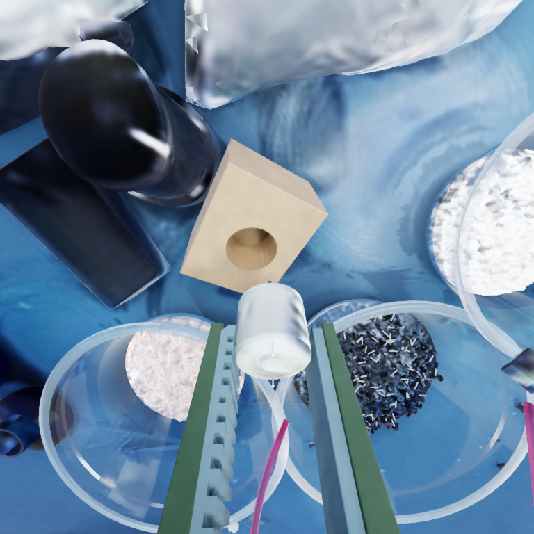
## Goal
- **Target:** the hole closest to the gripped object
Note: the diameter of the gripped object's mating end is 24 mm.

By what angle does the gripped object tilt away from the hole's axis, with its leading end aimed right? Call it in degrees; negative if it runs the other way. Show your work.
Leading end at (269, 282)
50 mm back along its center line: (274, 410)
If it were straight, that would be at (288, 411)
The difference has a component of 13.8 px left
At about 3.87 px/mm, that's 13.8 / 3.87 = 3.6 mm
Its tail end leans asin(3.6 / 50) = 4° that way, so its leading end points right
=> 4

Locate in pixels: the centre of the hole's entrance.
(251, 250)

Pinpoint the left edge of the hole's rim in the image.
(225, 252)

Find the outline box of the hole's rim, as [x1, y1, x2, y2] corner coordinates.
[225, 227, 277, 270]

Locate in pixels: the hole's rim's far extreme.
(254, 269)

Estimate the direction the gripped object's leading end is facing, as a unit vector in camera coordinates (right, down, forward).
[-0.01, -0.61, 0.79]

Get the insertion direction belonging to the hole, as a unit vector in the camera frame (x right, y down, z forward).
[-0.09, -0.62, 0.78]

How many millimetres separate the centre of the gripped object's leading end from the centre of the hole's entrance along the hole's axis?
24.3 mm

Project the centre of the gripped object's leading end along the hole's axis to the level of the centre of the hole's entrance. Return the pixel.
(265, 249)
